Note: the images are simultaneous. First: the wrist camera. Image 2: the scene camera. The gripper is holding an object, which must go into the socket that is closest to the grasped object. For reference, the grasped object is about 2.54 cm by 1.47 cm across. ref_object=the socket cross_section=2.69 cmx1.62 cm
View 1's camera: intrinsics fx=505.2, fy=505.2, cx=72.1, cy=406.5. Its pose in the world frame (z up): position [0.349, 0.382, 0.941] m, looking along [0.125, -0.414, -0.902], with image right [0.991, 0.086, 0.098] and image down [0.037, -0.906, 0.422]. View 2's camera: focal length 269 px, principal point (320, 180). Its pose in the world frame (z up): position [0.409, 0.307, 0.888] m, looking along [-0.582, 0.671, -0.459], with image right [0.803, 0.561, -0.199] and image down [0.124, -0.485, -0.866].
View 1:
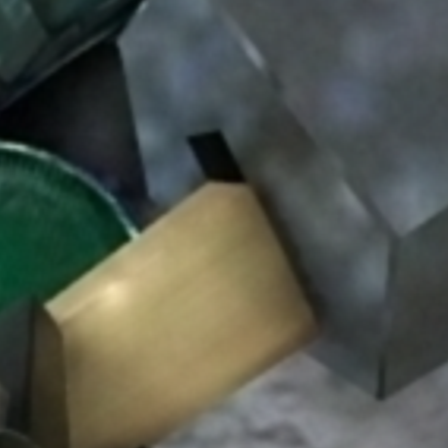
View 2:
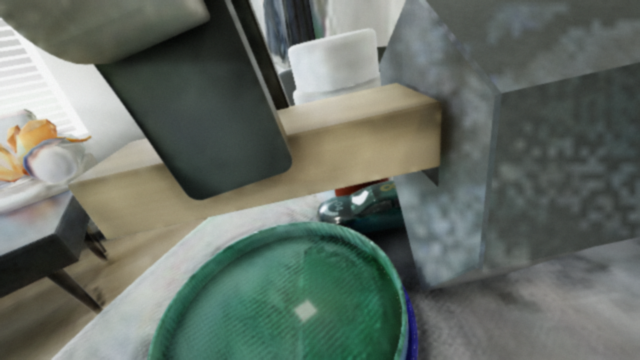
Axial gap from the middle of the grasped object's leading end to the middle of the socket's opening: 2 mm
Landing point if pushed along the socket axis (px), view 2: (423, 118)
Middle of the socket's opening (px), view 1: (240, 212)
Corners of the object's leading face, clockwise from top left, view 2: (397, 82), (443, 101), (441, 167), (399, 131)
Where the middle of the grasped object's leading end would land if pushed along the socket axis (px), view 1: (277, 248)
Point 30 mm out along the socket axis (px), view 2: (312, 163)
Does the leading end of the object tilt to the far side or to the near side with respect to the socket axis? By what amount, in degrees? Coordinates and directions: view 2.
Far side, 1°
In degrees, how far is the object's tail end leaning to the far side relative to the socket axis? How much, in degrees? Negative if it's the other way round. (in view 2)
-1
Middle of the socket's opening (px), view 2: (415, 140)
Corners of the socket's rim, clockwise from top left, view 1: (185, 137), (221, 129), (298, 291), (254, 272)
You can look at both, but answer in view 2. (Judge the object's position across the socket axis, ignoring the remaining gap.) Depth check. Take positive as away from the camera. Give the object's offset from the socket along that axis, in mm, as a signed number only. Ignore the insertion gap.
-8
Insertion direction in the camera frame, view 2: [0.98, -0.22, -0.02]
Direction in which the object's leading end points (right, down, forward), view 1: [0.81, -0.56, -0.17]
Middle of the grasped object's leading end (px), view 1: (267, 255)
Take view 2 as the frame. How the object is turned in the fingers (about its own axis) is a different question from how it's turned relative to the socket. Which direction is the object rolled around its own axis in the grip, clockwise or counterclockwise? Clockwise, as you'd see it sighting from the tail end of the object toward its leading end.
Counterclockwise
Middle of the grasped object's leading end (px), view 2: (416, 119)
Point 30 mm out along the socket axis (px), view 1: (86, 321)
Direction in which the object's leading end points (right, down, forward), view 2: [0.98, -0.22, 0.00]
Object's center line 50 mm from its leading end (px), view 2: (222, 163)
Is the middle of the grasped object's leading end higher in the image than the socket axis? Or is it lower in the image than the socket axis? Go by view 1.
Lower
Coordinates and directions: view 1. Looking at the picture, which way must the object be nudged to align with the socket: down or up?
Up
